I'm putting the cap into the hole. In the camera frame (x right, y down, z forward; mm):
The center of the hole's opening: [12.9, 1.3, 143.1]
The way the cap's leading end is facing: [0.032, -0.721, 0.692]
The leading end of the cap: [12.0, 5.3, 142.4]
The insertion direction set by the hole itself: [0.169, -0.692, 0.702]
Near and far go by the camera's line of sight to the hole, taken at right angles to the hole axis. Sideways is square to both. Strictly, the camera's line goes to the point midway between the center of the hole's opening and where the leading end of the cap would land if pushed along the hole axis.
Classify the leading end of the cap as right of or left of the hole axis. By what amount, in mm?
left, 0.2 mm
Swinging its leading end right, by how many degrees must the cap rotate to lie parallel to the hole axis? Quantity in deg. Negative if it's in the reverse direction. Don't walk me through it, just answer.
8
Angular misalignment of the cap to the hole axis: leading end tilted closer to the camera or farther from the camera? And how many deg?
closer, 1 degree
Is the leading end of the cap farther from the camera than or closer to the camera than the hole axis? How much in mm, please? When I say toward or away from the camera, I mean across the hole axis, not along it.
farther, 2.4 mm
